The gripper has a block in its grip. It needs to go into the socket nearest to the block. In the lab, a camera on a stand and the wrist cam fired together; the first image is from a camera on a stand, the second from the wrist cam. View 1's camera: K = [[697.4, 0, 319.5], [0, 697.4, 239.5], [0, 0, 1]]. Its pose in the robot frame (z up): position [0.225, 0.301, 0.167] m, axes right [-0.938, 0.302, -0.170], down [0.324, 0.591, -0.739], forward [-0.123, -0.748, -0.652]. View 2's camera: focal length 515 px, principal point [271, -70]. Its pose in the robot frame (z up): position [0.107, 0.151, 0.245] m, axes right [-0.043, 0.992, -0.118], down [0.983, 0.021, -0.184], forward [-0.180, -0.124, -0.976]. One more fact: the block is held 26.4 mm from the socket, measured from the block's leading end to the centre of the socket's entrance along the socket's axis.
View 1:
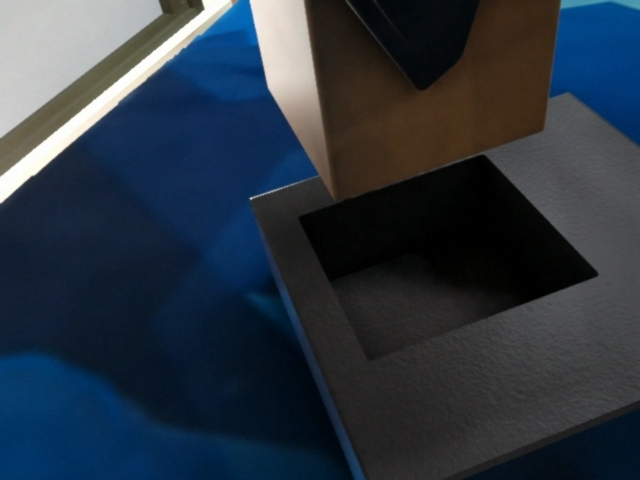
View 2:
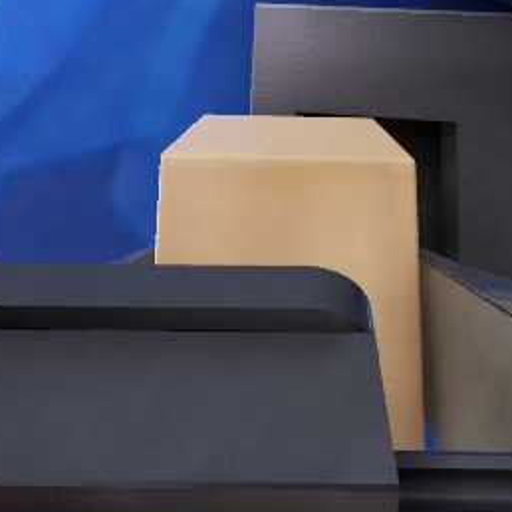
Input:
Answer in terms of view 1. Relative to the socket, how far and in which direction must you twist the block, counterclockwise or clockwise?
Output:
Twist it 2° clockwise.
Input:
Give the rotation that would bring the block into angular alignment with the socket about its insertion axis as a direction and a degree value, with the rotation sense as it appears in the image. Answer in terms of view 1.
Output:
clockwise 2 deg
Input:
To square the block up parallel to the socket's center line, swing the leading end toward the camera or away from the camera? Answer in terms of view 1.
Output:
toward
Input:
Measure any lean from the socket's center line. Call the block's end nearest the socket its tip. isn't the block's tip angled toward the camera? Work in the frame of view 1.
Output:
no
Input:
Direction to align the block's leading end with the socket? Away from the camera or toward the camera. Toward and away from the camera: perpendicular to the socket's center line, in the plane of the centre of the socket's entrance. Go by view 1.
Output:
toward
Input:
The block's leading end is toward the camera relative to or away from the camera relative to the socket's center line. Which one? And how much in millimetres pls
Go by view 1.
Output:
away, 29.5 mm
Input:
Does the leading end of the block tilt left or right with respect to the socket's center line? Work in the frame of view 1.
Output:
left
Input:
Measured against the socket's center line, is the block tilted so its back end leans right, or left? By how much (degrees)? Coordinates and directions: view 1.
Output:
right, 3°
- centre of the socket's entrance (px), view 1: [434, 243]
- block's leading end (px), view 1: [396, 108]
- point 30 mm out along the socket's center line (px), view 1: [426, 155]
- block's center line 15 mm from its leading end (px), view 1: [393, 63]
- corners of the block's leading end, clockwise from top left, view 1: [267, 89], [443, 34], [546, 131], [335, 204]
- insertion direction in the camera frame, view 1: [0.17, 0.74, 0.65]
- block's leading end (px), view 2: [287, 211]
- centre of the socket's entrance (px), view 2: [373, 204]
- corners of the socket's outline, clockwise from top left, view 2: [294, 111], [456, 122], [460, 307], [288, 289]
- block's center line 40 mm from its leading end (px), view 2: [286, 263]
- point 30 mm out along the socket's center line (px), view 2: [380, 236]
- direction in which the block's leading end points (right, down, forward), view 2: [0.03, 0.20, 0.98]
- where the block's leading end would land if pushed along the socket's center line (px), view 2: [293, 187]
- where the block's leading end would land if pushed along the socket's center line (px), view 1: [404, 181]
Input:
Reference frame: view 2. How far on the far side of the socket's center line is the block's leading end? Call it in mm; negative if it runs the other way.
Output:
-4.3
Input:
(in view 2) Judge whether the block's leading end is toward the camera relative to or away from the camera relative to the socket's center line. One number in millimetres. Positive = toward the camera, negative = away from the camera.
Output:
+4.3
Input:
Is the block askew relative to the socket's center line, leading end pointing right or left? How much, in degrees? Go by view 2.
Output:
left, 5°
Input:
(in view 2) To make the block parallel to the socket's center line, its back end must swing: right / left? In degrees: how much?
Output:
left, 5°
